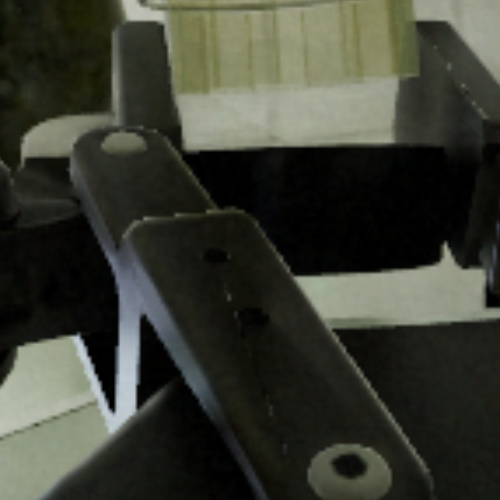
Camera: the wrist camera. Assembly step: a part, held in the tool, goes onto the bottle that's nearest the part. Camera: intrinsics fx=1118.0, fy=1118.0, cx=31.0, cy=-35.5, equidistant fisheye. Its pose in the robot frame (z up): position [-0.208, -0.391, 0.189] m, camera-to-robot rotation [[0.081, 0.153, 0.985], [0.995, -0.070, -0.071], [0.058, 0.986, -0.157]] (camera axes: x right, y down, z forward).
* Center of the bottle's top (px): [295, 86]
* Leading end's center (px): [299, 152]
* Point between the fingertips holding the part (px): [278, 75]
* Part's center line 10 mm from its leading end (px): [300, 224]
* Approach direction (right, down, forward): [-0.06, -0.99, 0.16]
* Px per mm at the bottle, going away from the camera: 0.2
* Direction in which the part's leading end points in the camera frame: [0.01, -0.98, 0.22]
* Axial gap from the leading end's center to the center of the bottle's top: 9.2 mm
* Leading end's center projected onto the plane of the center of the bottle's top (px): [295, 86]
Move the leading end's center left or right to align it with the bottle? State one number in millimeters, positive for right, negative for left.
0.0
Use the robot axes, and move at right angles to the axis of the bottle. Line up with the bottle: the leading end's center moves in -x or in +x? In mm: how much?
Hard to tell from this view: somewhere between 4.0 mm -x and 9.0 mm +x. A closer look or another angle would help.
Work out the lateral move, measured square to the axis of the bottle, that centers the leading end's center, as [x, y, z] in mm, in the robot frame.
[0.7, 0.1, 0.0]
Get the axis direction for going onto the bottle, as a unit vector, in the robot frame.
[0.00, 0.00, -1.00]
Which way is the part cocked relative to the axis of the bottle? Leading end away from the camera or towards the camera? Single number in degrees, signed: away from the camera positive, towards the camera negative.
4
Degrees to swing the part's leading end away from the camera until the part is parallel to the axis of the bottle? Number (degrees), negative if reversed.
-4
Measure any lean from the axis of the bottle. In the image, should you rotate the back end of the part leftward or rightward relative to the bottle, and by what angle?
Rightward, 3°
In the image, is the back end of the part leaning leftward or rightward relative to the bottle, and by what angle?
Leftward, 3°
